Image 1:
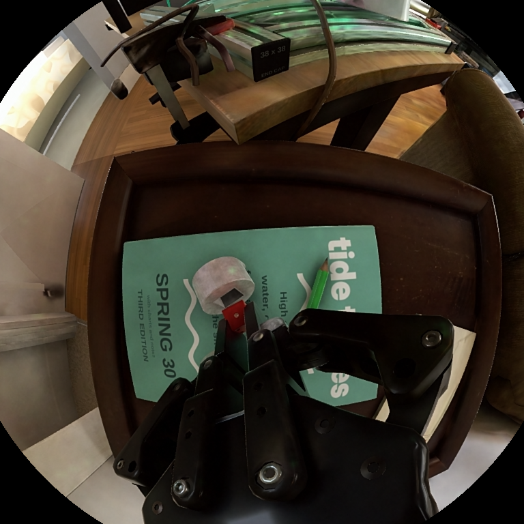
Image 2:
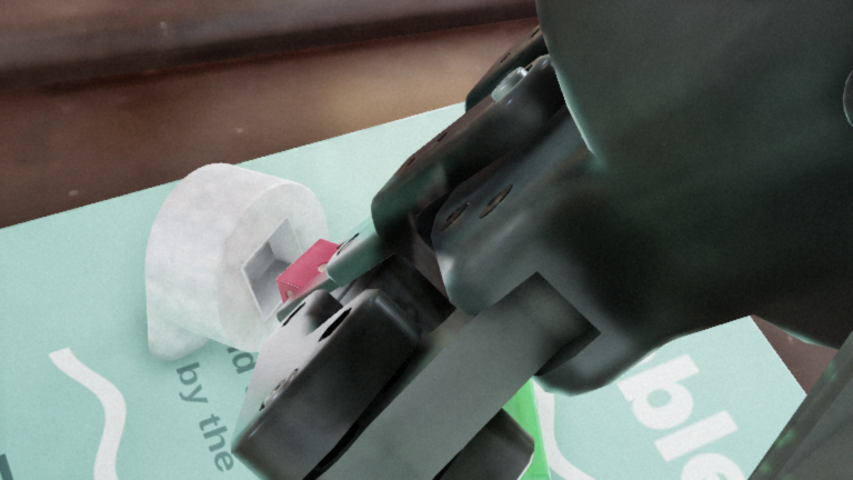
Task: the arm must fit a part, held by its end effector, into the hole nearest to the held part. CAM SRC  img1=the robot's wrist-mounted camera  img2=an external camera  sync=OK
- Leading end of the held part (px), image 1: (235, 308)
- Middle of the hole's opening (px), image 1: (229, 298)
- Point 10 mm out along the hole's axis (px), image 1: (236, 311)
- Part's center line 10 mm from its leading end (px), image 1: (241, 321)
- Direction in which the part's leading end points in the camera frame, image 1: [-0.44, -0.73, 0.53]
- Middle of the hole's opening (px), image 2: (276, 268)
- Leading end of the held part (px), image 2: (305, 284)
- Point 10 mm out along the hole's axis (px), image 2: (313, 280)
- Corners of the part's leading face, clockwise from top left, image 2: (274, 278), (319, 236), (333, 289), (290, 331)
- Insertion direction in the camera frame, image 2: [-0.84, -0.24, 0.48]
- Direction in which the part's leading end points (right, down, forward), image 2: [-0.81, -0.26, 0.52]
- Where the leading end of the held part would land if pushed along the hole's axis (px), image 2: (278, 275)
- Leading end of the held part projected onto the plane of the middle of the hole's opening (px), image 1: (230, 299)

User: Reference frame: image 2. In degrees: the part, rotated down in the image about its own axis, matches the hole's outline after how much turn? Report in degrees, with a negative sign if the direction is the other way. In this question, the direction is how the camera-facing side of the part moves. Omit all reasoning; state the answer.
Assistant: 6

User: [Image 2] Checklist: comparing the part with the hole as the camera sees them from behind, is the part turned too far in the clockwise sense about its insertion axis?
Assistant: Yes

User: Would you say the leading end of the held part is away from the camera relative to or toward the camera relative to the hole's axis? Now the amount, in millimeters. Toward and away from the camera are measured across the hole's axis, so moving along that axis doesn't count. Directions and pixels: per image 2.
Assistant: Away, 1.6 mm

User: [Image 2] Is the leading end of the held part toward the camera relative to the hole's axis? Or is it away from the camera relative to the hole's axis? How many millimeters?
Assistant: Away, 1.6 mm

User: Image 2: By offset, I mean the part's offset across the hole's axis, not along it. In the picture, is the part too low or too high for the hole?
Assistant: It's too low in the picture.

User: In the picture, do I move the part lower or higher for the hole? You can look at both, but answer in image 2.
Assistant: Move it higher in the picture.

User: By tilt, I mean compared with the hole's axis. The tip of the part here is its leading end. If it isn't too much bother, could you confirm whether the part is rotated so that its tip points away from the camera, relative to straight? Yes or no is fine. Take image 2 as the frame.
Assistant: Yes

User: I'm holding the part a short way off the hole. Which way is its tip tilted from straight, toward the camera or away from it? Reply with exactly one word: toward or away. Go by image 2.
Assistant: away

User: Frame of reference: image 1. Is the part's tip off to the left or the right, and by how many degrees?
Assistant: The right, 3°

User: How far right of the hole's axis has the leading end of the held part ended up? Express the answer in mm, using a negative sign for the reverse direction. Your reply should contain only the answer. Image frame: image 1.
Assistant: 0.3

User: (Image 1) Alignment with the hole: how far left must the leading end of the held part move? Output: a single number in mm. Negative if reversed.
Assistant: 0.3
